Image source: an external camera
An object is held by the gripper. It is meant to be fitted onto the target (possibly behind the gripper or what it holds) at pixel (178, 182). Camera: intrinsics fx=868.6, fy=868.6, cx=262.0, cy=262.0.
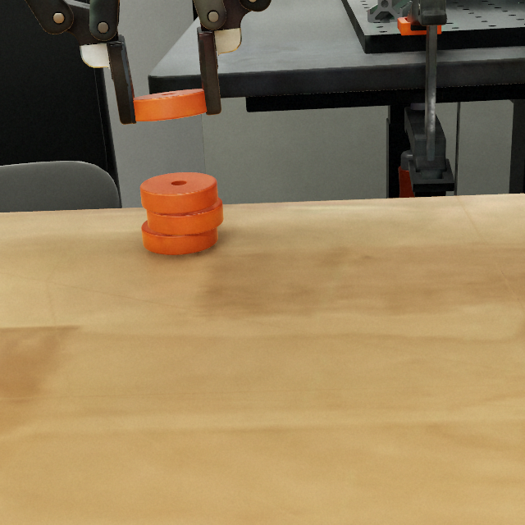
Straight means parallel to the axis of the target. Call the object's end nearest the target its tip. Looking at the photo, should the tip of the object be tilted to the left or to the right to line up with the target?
To the left.
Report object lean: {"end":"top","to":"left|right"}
{"end":"top","to":"left"}
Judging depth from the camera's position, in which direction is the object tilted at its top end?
Away from the camera's position
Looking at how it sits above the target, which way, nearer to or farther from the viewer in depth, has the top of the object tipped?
Away from the viewer
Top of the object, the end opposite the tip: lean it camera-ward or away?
Camera-ward
